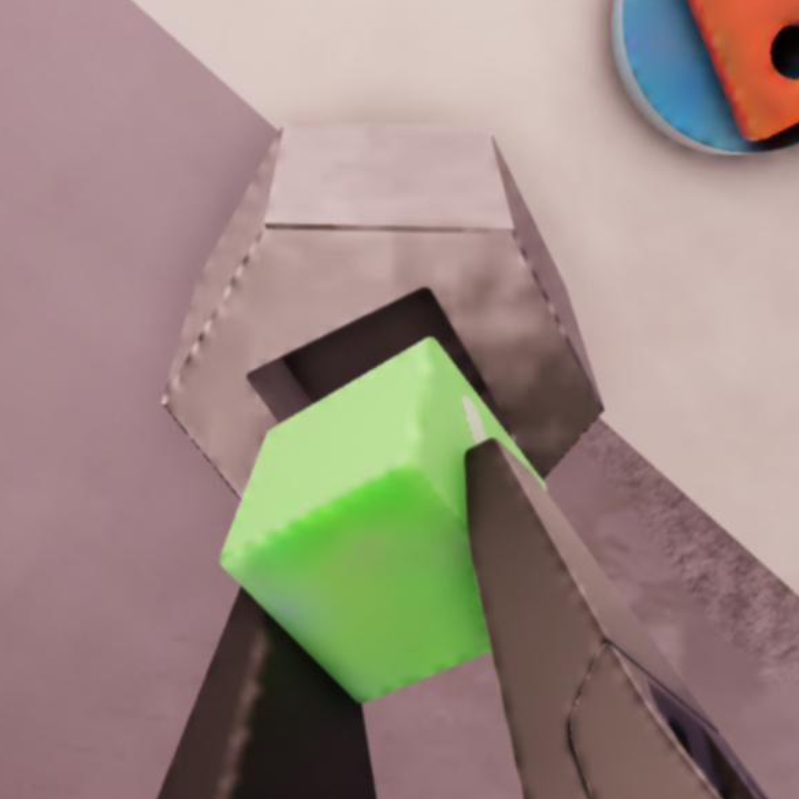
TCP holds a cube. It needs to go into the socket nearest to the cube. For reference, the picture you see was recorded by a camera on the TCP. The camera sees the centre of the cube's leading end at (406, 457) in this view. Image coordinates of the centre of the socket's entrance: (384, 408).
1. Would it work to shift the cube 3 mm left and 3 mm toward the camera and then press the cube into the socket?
No. That move goes the wrong way. Swing the cube's rear end 7° right, pivoting on its leading end. Twist it 8° clockwise, as seen from its rear end. Move the cube 3 mm left and 3 mm away from the camera. Then push it straight in.

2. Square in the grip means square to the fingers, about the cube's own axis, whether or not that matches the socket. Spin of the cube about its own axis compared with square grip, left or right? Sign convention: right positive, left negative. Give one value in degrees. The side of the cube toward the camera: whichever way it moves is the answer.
-1
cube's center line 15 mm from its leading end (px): (394, 528)
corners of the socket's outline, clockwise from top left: (243, 375), (428, 284), (518, 440), (346, 514)
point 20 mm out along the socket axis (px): (385, 493)
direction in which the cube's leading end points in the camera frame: [0.12, -0.58, 0.80]
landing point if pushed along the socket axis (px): (404, 389)
